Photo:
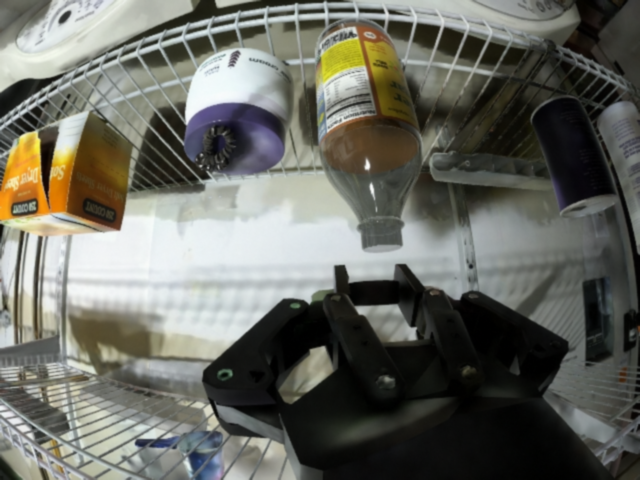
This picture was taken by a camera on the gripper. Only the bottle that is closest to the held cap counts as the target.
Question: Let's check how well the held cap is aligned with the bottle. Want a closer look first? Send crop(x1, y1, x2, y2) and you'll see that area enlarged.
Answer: crop(330, 220, 450, 340)
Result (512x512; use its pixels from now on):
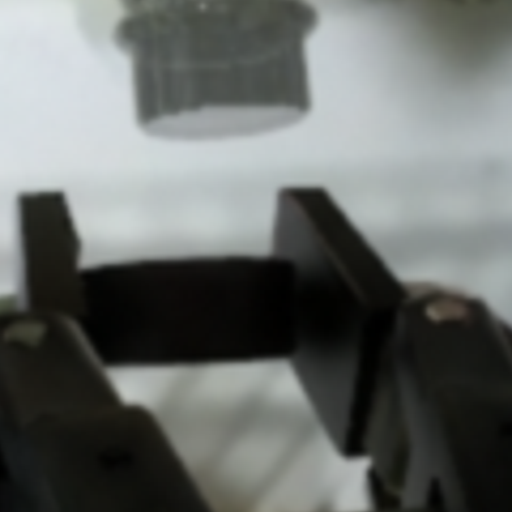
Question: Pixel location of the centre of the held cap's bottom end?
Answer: (183, 269)
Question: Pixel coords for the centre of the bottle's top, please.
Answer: (223, 124)
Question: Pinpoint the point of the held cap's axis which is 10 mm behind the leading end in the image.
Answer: (186, 343)
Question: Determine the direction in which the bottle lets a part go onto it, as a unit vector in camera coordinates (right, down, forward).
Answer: [-0.02, -0.97, 0.25]
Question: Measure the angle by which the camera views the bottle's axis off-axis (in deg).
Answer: 78°
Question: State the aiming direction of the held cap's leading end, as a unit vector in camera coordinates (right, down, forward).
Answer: [-0.01, -0.97, 0.25]
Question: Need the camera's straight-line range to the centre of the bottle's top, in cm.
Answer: 16.7 cm
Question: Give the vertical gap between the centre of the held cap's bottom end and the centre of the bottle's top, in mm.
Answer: 19.8 mm
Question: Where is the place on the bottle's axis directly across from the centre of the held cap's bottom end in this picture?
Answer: (232, 267)
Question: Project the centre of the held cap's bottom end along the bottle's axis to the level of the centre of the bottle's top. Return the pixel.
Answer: (175, 125)
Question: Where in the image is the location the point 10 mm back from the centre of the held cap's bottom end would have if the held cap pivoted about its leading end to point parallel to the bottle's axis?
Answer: (187, 343)
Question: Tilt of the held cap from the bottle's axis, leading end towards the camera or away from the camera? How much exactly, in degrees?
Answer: away, 1°
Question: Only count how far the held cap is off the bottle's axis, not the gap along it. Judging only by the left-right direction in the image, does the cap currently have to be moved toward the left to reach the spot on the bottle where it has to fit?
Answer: No
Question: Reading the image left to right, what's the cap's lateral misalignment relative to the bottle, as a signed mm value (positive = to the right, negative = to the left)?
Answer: -6.6 mm
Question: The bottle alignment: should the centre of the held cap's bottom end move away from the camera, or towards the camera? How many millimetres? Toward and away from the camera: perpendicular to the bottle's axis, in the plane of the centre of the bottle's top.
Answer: Hard to tell from this view: somewhere between 6.0 mm towards and 7.0 mm away. I'd look again from closer, or from another side.
